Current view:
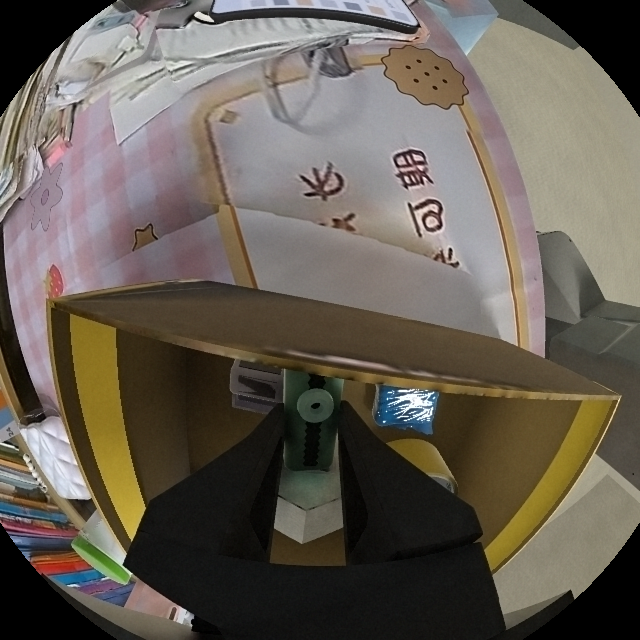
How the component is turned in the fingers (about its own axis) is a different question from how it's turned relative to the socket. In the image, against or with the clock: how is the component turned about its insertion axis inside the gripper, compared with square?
against the clock
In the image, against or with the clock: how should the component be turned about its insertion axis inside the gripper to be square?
with the clock
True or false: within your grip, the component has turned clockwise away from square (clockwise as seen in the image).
False
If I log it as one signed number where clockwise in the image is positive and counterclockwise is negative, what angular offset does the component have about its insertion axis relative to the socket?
-10.7°
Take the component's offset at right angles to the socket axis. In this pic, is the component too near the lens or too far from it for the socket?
Too near
